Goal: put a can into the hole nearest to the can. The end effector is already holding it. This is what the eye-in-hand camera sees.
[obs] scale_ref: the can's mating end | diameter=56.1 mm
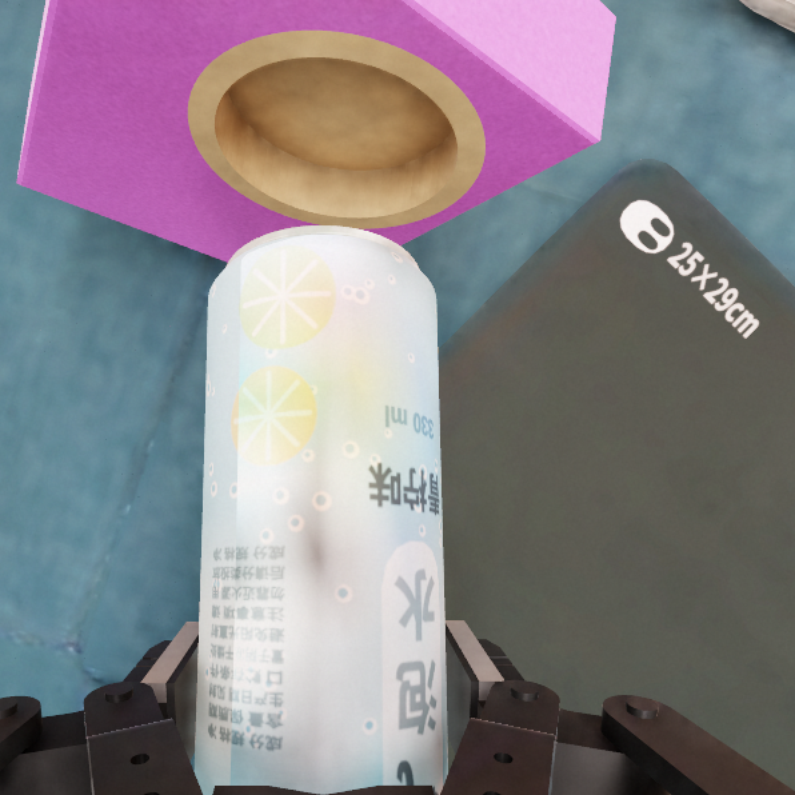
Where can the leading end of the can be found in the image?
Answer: (322,282)
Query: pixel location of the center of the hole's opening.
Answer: (335,153)
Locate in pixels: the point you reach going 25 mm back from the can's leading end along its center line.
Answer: (321,379)
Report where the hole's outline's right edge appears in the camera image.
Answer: (453,174)
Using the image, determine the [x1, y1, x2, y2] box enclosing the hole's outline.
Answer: [215, 57, 457, 217]
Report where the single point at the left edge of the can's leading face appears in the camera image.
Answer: (222,277)
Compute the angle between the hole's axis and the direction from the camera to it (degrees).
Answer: 58
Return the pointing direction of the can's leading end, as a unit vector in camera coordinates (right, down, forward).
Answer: [0.01, -0.99, 0.13]
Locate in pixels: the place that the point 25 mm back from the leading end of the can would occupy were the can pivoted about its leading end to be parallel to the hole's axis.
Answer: (308,381)
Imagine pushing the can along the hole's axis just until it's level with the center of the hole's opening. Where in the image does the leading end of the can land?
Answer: (340,147)
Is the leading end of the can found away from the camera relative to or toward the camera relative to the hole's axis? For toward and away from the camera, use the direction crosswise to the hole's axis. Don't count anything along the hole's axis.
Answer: Toward
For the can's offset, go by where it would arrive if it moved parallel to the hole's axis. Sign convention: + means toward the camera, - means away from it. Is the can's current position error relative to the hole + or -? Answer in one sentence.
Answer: The error is +.
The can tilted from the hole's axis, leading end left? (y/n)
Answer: Yes
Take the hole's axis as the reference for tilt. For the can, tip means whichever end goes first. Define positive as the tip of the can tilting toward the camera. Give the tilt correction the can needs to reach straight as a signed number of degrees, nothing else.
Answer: 7
